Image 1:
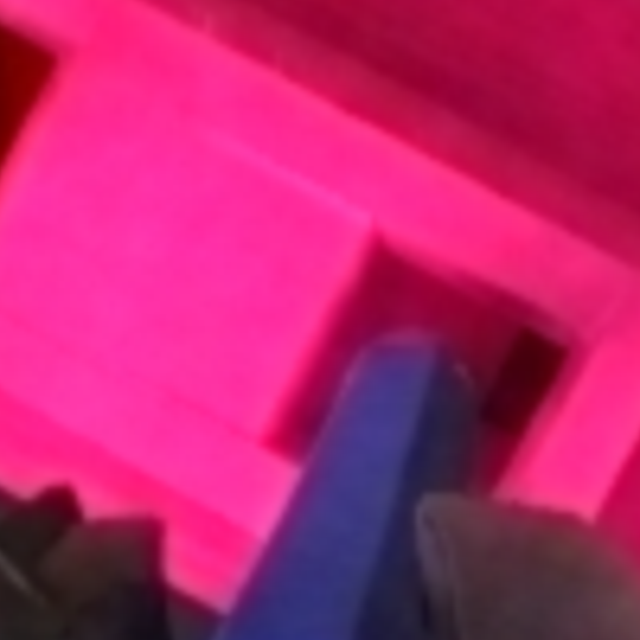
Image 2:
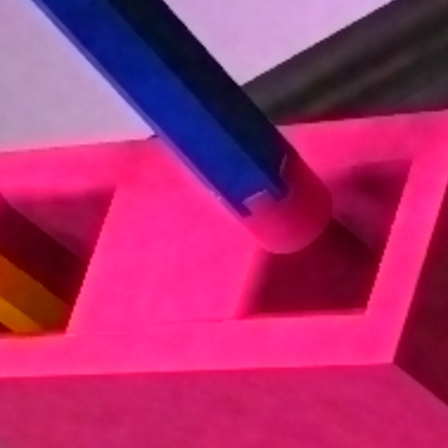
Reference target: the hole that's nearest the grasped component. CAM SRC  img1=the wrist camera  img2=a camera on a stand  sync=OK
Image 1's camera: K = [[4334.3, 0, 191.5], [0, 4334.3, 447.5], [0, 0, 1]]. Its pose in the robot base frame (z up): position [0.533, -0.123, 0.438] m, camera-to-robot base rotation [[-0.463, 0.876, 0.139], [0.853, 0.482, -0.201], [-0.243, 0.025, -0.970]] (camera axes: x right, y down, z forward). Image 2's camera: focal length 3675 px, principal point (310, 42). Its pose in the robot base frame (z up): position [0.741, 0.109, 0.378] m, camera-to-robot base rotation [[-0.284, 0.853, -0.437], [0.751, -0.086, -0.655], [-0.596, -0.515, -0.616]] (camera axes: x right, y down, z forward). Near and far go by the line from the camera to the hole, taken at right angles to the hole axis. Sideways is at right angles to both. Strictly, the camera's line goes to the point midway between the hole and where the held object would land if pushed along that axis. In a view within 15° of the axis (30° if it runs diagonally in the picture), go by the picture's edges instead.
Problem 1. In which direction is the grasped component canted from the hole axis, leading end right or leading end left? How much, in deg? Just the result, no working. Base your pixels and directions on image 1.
left, 9°
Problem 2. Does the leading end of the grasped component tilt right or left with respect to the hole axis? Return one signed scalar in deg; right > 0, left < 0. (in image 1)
-9
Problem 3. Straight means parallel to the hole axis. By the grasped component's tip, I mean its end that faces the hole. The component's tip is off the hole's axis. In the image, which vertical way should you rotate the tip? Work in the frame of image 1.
Down
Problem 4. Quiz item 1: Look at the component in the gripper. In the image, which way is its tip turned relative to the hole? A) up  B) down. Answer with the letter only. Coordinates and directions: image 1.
A
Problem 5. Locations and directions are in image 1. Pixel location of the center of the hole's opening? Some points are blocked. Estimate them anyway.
(425, 392)
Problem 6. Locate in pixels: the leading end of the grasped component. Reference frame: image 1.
(412, 393)
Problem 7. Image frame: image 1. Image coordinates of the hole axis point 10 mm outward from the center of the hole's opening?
(400, 394)
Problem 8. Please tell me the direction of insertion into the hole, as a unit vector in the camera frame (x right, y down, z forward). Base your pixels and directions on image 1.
[0.24, -0.03, 0.97]
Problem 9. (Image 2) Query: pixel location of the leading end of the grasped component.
(296, 219)
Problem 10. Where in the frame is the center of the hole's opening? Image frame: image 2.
(322, 239)
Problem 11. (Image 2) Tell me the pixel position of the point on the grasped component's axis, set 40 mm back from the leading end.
(133, 40)
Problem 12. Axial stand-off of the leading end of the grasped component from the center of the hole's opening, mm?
5.1 mm
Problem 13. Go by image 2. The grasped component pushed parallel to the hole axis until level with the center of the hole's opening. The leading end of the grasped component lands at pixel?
(322, 239)
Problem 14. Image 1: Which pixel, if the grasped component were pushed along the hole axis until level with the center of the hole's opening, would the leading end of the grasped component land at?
(424, 392)
